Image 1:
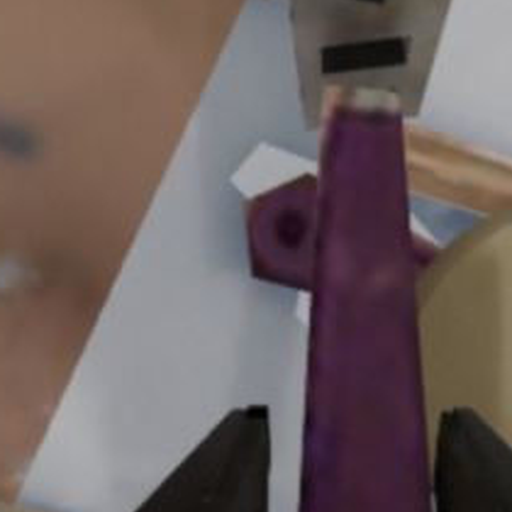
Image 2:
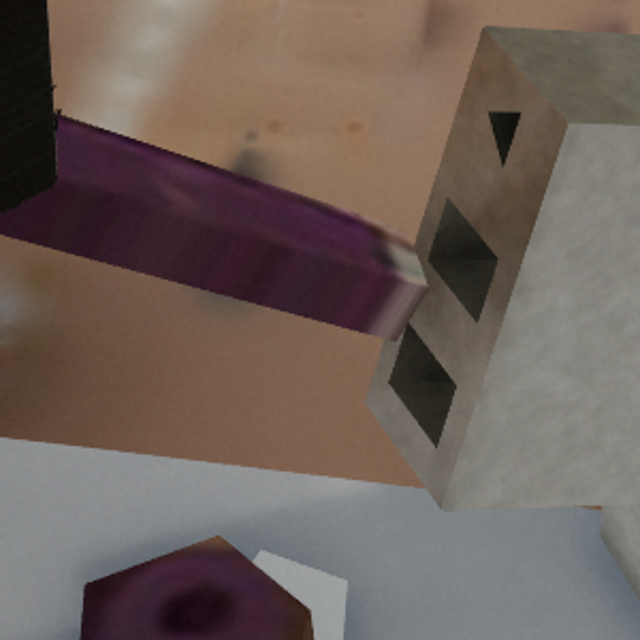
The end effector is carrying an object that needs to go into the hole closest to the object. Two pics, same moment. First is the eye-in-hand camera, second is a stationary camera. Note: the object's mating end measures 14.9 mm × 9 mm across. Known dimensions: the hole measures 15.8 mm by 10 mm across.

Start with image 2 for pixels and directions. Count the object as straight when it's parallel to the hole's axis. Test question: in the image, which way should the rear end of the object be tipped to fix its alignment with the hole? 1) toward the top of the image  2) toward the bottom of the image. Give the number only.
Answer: 2
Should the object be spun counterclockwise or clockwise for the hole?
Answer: Counterclockwise
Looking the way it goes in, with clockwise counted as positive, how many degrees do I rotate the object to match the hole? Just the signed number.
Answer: -5.1
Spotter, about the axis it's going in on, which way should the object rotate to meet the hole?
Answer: Counterclockwise
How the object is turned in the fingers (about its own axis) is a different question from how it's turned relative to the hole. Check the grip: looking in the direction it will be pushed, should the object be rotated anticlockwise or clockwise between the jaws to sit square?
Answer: It should be rotated anticlockwise between the jaws.
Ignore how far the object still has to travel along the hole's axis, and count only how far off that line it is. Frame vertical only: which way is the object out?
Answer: Toward the bottom
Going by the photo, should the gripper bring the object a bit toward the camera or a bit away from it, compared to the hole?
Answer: A bit toward the camera, 4.3 mm.
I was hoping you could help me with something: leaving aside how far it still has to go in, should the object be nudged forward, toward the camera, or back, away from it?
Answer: forward
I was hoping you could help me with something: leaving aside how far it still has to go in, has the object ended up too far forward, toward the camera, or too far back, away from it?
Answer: back
